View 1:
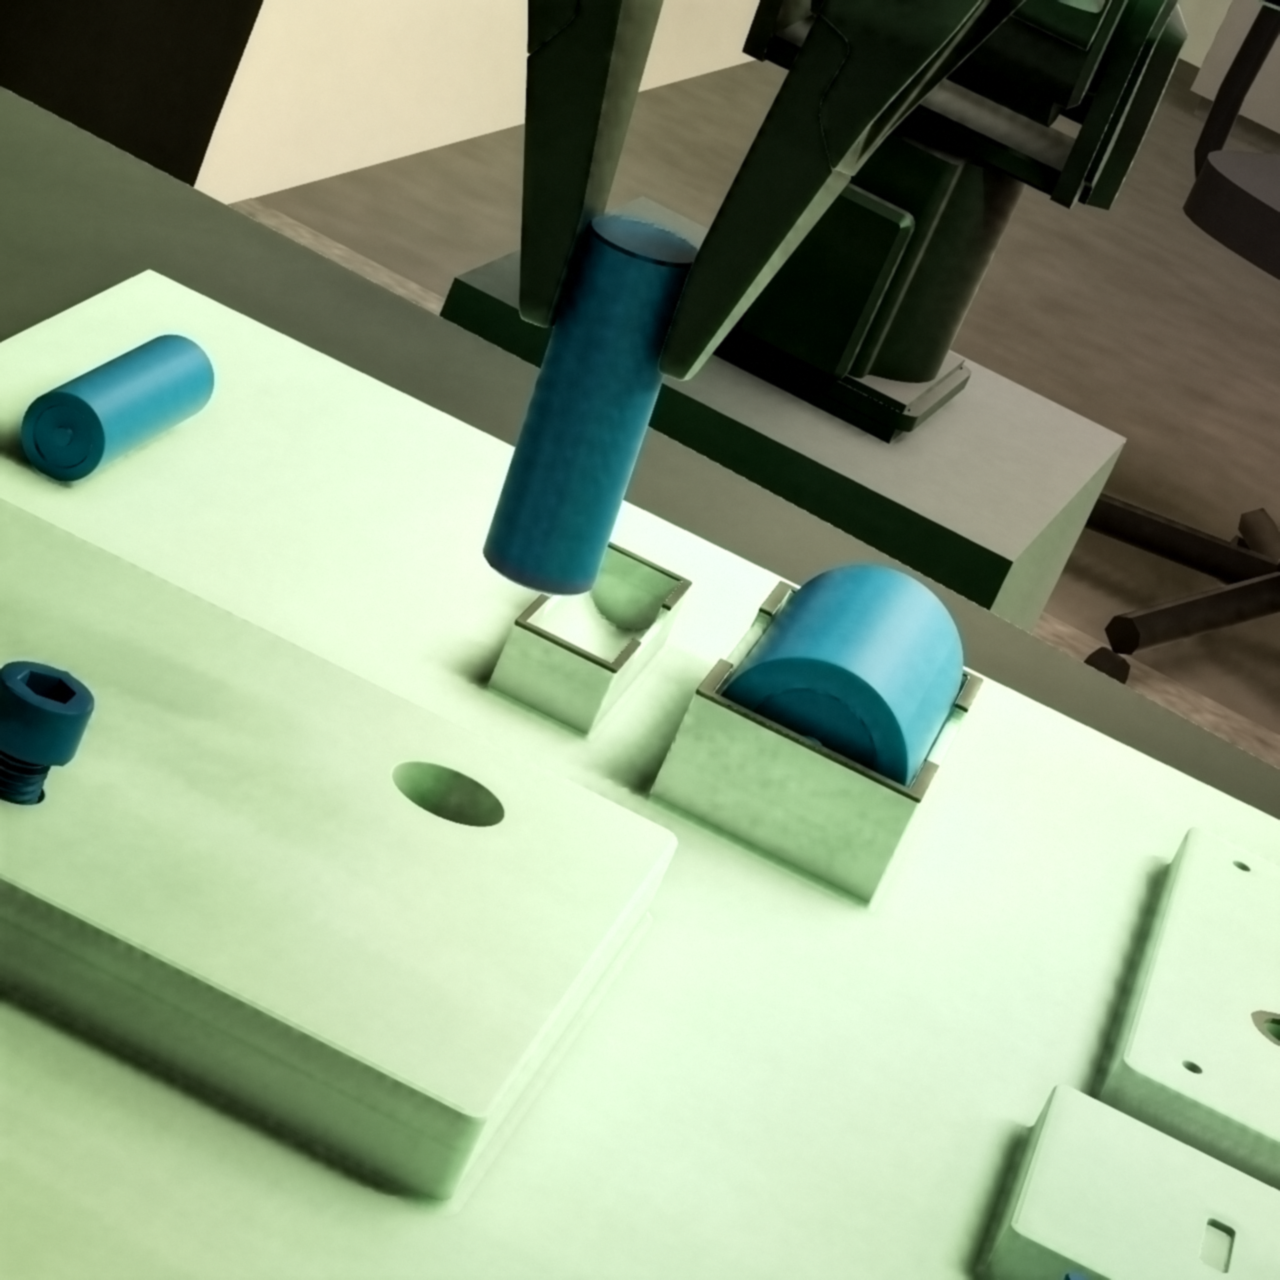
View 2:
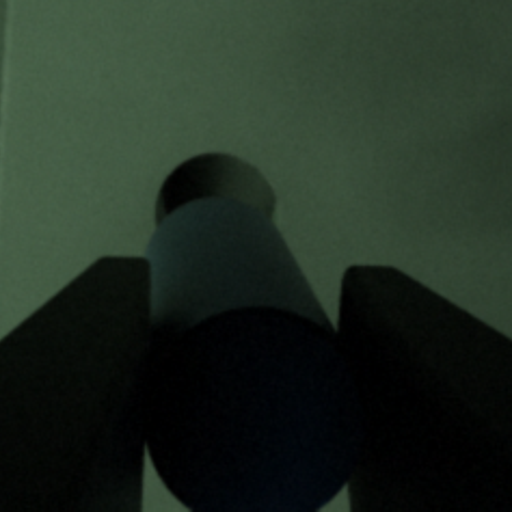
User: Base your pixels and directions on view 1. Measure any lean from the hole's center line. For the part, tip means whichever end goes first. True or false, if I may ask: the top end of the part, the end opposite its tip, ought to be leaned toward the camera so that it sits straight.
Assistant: False
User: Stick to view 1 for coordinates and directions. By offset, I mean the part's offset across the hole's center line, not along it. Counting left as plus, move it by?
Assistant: -1 mm
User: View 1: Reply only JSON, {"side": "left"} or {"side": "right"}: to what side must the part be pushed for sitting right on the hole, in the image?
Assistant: {"side": "right"}
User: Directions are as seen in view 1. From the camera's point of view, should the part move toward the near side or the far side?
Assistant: Toward the far side.
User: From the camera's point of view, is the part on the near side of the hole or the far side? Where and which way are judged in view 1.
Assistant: The near side.
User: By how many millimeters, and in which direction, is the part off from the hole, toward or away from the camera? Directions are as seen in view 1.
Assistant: 2 mm toward the camera
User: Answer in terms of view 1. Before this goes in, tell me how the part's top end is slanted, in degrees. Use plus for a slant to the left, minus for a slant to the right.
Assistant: +5°
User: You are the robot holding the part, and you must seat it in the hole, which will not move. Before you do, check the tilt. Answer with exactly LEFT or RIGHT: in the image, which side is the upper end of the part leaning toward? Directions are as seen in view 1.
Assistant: LEFT
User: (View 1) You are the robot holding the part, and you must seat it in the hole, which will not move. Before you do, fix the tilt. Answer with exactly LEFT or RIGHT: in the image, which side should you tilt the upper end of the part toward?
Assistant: RIGHT
